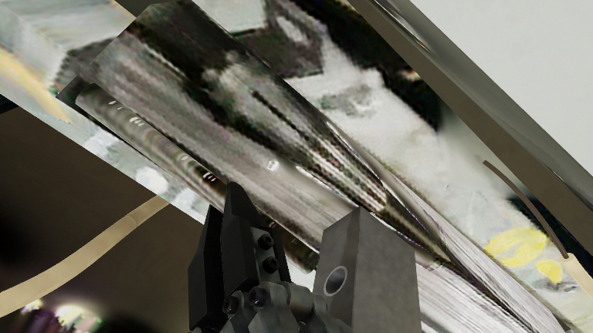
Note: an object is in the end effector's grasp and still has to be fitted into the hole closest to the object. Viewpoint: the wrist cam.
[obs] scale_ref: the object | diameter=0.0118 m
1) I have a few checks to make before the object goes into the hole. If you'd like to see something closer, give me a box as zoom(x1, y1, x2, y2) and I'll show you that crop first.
zoom(270, 233, 370, 333)
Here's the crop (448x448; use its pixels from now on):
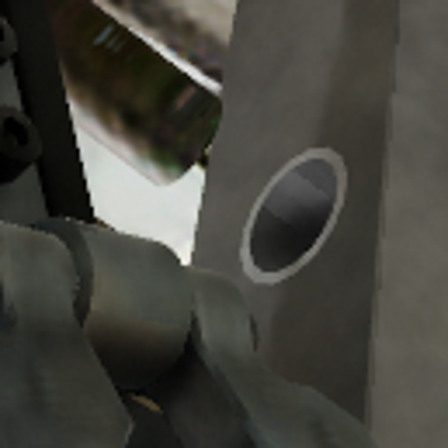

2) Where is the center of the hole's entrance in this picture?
(292, 214)

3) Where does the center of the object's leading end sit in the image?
(186, 140)

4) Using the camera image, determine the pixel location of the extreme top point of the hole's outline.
(327, 160)

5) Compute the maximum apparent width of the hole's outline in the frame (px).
129

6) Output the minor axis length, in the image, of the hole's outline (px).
66

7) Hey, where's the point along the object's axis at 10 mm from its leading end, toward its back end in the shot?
(118, 89)

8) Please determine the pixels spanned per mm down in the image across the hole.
8.8

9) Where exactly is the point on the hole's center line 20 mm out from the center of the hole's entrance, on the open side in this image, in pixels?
(163, 122)

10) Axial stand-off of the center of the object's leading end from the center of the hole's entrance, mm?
18.0 mm

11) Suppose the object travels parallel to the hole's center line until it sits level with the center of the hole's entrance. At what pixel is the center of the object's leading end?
(303, 223)

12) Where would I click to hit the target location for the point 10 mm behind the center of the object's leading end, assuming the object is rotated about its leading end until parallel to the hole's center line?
(118, 91)

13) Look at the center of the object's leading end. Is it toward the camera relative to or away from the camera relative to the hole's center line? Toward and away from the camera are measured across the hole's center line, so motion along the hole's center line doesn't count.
toward

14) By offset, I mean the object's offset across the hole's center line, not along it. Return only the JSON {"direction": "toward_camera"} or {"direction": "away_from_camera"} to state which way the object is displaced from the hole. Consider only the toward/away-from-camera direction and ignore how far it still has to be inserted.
{"direction": "toward_camera"}

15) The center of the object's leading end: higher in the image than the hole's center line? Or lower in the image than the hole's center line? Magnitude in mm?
0.2 mm lower

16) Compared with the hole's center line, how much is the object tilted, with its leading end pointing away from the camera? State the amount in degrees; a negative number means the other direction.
-3
